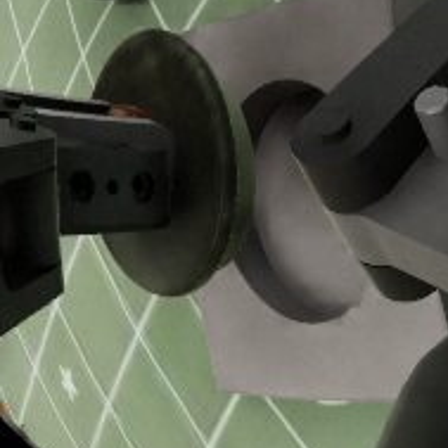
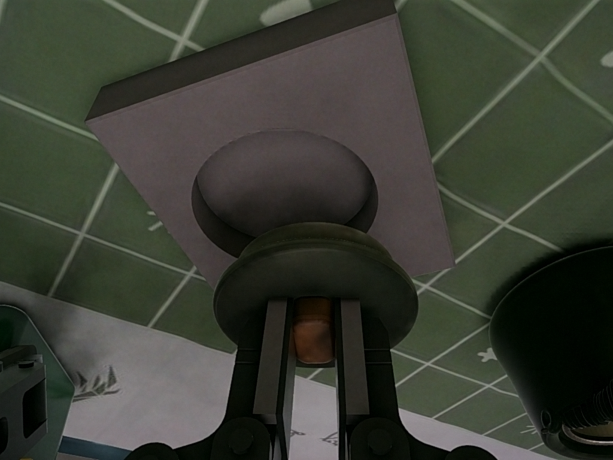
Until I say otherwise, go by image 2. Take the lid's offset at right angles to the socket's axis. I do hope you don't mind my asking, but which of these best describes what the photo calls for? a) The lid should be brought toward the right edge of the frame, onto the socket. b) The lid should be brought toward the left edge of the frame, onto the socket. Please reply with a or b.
b
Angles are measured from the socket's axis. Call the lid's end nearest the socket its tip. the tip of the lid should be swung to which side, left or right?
left
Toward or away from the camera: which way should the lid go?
Toward the camera
